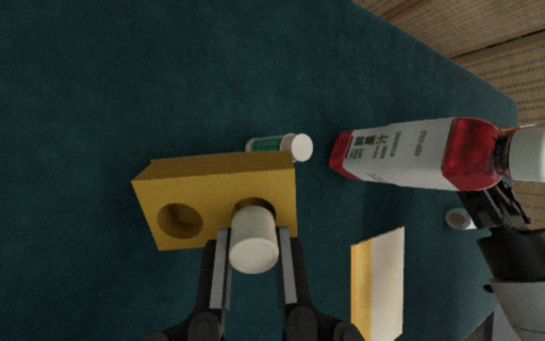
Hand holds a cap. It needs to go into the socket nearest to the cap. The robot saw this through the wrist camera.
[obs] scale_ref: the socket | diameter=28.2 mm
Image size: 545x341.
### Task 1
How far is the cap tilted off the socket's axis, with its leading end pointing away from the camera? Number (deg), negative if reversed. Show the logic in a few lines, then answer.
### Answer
If it were straight, the cap would be seen about 39° from end-on
It's seen about 41° from end-on
Its tail end leans 41 - 39 = 2° away from the camera, so its leading end points towards the camera
Final answer: -2
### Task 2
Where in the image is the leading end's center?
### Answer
(253, 222)
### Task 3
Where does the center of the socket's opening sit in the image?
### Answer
(253, 216)
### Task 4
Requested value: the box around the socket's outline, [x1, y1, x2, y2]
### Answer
[230, 197, 276, 233]
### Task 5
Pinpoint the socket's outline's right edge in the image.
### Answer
(276, 217)
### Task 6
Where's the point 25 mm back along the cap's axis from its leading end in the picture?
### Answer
(254, 256)
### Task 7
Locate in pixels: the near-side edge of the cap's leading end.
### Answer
(254, 205)
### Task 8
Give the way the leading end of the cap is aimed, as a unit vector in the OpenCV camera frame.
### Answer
[-0.10, -0.46, 0.88]
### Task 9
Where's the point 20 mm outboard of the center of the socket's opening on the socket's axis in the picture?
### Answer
(251, 239)
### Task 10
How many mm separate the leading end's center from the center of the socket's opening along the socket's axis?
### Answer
6.2 mm
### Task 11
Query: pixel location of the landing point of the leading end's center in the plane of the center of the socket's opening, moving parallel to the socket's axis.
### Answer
(253, 216)
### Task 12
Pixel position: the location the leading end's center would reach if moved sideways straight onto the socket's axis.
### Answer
(253, 222)
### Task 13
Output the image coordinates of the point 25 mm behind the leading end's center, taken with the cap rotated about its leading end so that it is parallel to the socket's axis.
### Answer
(250, 255)
